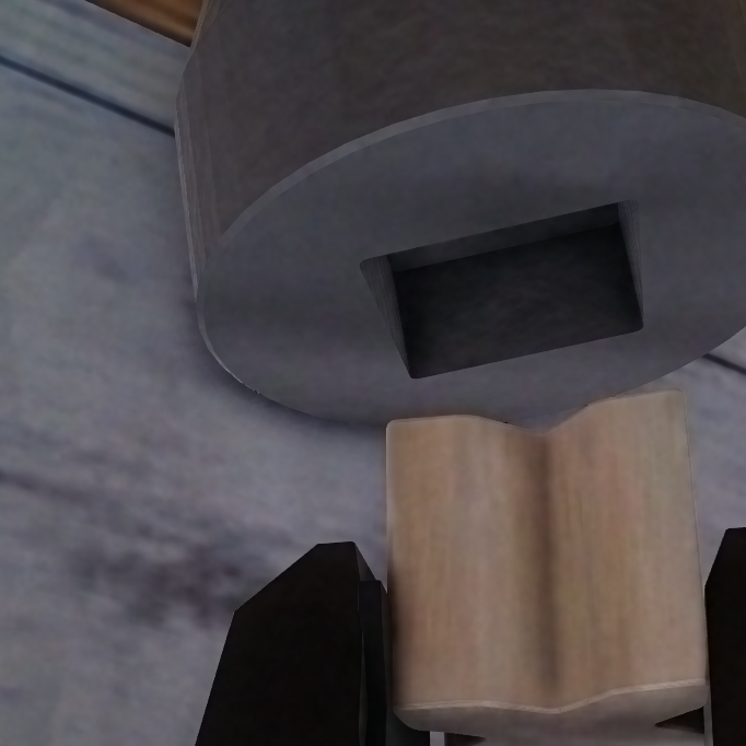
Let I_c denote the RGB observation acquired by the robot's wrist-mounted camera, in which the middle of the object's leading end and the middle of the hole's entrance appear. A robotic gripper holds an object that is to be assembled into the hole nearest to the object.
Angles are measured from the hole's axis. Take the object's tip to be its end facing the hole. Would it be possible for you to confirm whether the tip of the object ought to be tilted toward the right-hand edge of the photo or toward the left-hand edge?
It ought to be tilted toward the left-hand edge.

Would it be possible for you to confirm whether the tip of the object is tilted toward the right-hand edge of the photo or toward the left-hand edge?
It is tilted toward the right-hand edge.

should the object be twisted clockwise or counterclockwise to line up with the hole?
clockwise

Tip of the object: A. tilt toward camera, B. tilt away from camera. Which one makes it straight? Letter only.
A

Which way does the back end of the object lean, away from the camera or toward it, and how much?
Toward the camera, 3 degrees.

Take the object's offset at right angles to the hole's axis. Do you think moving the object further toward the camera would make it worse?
Yes

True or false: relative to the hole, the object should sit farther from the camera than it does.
True

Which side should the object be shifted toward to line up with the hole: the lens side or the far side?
the far side
